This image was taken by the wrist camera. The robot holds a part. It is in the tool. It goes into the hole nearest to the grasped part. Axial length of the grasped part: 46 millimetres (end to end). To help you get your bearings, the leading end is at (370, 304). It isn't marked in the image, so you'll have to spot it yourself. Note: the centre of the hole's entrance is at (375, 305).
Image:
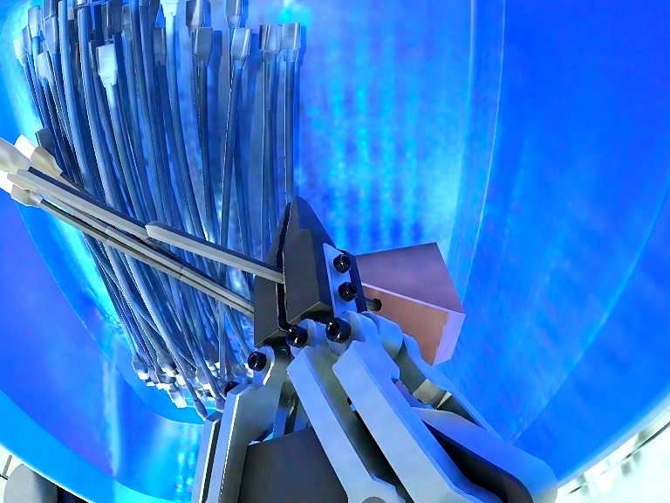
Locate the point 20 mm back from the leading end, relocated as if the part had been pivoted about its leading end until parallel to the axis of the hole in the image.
(344, 300)
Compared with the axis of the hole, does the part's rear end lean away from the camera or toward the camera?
Away
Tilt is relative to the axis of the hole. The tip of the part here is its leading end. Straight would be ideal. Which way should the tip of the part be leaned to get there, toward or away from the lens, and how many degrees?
Away from the lens, 11°
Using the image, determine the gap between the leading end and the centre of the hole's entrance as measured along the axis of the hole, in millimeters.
0 mm
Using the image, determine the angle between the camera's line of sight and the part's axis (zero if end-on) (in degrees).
38°
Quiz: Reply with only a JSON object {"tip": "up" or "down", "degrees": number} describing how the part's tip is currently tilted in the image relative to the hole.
{"tip": "down", "degrees": 6}
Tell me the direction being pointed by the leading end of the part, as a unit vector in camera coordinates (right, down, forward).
[0.66, 0.30, 0.69]
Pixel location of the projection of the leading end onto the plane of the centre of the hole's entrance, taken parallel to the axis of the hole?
(371, 304)
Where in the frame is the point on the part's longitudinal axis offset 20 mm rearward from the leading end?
(336, 293)
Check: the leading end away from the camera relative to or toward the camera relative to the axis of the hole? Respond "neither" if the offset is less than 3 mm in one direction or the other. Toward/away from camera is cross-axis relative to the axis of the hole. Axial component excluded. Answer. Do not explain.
neither
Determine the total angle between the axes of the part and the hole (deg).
12°
